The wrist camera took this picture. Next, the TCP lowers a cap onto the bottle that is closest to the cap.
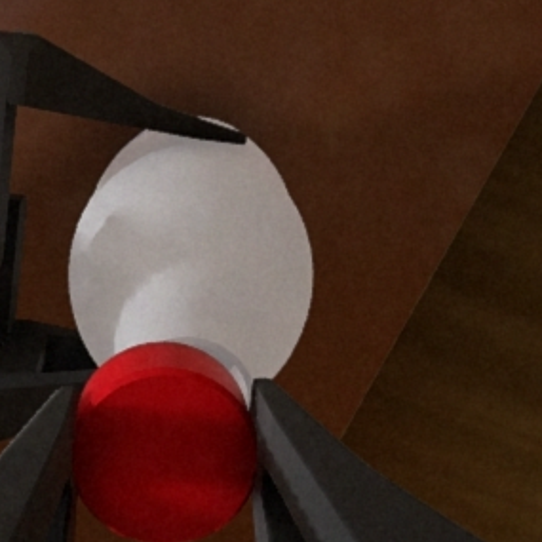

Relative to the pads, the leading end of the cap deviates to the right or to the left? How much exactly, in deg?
0°

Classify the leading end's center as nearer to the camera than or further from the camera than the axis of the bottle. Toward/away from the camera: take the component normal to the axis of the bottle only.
Further

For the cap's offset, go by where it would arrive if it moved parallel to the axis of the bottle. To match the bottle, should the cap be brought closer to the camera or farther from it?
Closer

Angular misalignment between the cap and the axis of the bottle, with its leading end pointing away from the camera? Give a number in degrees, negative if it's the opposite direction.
5

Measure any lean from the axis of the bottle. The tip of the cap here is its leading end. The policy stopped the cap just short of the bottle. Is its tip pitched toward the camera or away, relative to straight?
Its tip is pitched away from the camera.

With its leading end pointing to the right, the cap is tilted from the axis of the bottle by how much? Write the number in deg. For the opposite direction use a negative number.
-4

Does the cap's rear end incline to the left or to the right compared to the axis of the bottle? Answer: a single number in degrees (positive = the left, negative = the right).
-4

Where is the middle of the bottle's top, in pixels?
(187, 400)

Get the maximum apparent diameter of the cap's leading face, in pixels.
172 px

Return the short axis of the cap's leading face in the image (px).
161 px

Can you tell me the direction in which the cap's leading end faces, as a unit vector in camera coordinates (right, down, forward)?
[0.01, -0.18, 0.98]

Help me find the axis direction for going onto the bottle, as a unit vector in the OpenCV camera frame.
[0.08, -0.26, 0.96]

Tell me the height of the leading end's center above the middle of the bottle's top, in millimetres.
2.2 mm

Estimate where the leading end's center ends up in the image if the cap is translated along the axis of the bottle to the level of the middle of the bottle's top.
(162, 418)
